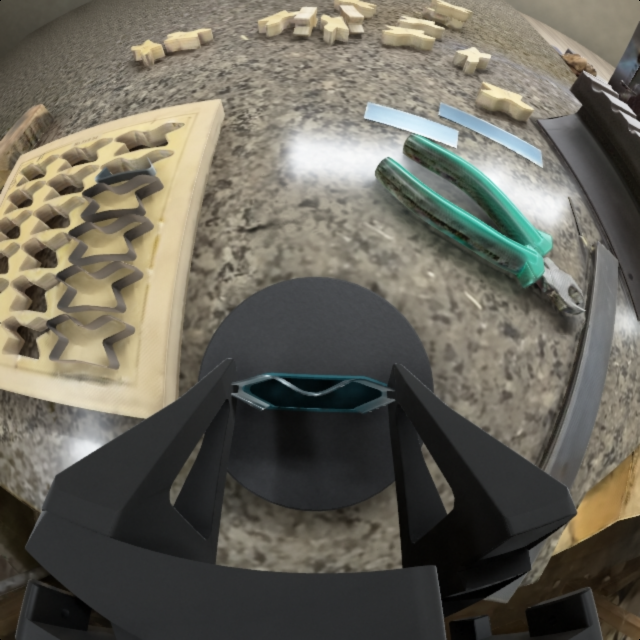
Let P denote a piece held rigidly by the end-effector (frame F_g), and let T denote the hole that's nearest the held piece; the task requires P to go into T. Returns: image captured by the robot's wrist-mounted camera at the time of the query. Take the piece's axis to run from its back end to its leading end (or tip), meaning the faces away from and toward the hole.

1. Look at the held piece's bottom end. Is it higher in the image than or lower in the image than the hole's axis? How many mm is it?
0 mm
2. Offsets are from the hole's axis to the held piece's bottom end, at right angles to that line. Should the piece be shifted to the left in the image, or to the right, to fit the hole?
It should be shifted to the right.
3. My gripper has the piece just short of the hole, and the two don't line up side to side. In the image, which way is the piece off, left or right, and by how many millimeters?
Left, 2 mm
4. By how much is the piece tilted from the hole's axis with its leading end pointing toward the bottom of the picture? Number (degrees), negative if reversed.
-3
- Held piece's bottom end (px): x=312, y=393
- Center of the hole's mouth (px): x=316, y=393
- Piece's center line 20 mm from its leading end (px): x=312, y=395
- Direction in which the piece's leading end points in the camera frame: [-0.03, 0.21, 0.98]
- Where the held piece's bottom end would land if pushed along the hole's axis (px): x=312, y=393
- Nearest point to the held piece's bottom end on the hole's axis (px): x=316, y=392
